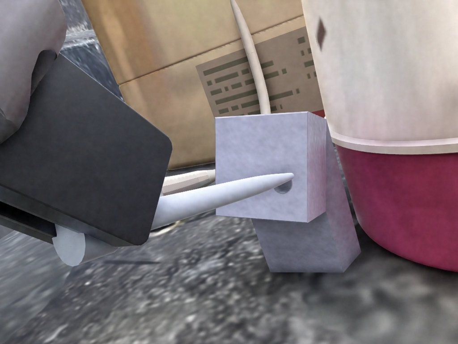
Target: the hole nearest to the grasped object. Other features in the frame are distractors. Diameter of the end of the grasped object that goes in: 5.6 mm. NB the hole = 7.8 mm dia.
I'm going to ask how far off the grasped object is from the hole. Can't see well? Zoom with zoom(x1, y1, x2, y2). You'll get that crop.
zoom(240, 130, 340, 230)
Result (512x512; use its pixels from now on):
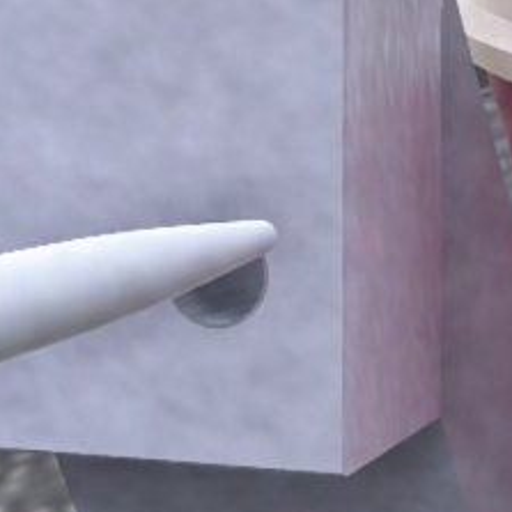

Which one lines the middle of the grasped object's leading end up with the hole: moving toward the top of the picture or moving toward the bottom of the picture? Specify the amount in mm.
down, 2.1 mm

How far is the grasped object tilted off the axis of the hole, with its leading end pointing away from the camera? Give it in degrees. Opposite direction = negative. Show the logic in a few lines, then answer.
If it were straight, the grasped object would be seen about 17° from end-on
It's seen about 26° from end-on
Its rear end leans 26 - 17 = 9° further from the camera, so its leading end points nearer to the camera
Final answer: -9

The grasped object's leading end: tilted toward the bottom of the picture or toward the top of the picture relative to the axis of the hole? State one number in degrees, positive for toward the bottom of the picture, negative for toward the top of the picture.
-2

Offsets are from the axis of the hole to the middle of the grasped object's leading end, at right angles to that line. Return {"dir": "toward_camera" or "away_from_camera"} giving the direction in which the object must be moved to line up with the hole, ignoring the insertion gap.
{"dir": "away_from_camera"}

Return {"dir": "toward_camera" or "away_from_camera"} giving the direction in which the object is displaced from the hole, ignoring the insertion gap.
{"dir": "toward_camera"}
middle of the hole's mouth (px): (215, 274)
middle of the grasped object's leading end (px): (261, 236)
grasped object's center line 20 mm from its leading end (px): (126, 273)
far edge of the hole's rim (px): (168, 283)
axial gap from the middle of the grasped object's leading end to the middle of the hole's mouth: 10.0 mm
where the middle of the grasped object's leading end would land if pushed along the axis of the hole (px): (301, 230)
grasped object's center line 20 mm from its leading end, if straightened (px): (165, 252)
